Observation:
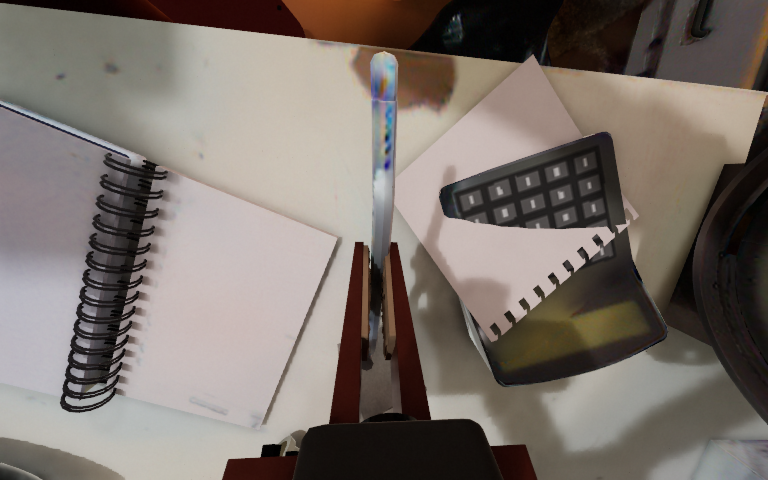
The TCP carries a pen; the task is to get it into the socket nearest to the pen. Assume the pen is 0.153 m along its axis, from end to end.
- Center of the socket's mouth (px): (366, 363)
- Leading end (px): (370, 358)
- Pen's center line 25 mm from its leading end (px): (371, 335)
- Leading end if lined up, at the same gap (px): (367, 352)
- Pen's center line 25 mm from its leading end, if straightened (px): (371, 335)
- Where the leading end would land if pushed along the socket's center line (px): (369, 369)

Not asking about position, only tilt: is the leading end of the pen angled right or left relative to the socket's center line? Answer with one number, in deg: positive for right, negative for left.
0

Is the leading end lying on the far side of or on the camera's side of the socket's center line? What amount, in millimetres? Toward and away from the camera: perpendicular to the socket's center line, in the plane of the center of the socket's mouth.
3.7 mm to the camera's side

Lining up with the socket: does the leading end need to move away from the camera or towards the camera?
Away

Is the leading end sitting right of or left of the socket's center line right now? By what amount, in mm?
2.2 mm right

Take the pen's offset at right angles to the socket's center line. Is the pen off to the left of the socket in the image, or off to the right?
It's off to the right.
